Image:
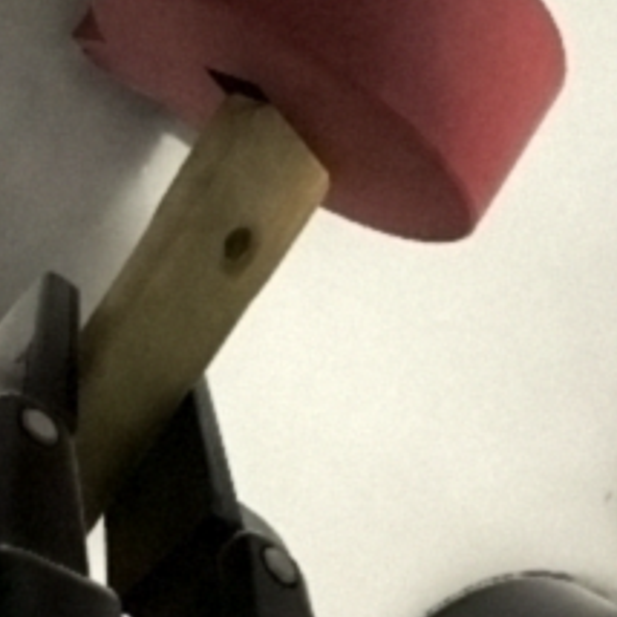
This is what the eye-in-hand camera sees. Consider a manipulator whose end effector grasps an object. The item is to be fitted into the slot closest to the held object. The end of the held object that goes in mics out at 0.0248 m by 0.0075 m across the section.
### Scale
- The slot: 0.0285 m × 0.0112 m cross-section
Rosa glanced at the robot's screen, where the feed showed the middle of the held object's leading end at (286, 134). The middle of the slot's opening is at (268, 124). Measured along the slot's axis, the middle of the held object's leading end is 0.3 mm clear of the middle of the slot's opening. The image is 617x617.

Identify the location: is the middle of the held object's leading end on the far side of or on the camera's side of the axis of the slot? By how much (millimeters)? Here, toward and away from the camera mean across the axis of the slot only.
camera's side, 1.8 mm

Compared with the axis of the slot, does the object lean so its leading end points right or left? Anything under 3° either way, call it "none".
none

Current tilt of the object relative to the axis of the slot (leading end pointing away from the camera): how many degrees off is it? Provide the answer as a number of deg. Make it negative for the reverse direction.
1

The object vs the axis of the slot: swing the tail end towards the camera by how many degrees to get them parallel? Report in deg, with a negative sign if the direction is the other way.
-1

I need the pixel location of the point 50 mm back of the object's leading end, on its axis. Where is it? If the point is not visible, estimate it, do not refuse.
(114, 407)

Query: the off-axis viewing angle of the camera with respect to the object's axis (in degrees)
73°

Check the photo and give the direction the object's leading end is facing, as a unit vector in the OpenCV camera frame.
[0.54, -0.83, 0.11]

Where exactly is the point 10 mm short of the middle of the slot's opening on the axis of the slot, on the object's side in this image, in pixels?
(234, 175)

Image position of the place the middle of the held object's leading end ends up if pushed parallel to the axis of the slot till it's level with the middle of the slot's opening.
(287, 132)

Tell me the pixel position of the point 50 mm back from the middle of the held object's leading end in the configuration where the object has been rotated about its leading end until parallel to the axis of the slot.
(108, 403)

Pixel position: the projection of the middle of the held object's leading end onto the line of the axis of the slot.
(267, 126)
